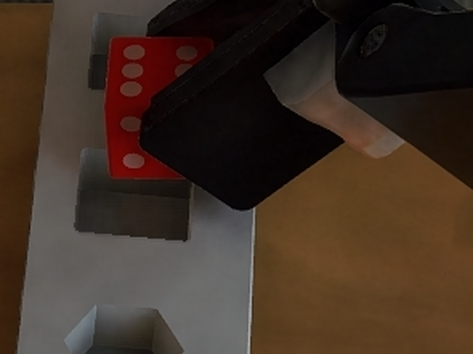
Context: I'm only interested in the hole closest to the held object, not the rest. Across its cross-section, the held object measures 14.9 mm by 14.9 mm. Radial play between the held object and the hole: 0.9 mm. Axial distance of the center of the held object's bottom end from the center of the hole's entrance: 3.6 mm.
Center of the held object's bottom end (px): (163,144)
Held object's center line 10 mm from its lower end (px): (160,95)
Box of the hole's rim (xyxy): [73, 147, 195, 241]
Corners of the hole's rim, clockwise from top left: (81,147), (195,157), (190,241), (73,231)
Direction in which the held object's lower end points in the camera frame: [-0.01, 0.71, 0.70]
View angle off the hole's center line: 43°
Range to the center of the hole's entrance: 46.9 cm
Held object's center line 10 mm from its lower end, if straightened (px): (169,96)
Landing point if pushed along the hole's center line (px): (161,161)

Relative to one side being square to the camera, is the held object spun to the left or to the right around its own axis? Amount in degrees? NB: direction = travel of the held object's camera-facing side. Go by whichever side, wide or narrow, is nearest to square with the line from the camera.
5° left

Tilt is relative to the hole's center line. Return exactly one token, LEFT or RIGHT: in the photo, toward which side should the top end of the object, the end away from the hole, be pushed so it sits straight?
RIGHT

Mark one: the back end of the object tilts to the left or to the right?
left

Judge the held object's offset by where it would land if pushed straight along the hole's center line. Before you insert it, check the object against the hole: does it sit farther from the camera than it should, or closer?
Farther

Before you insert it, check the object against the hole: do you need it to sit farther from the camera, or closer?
Closer
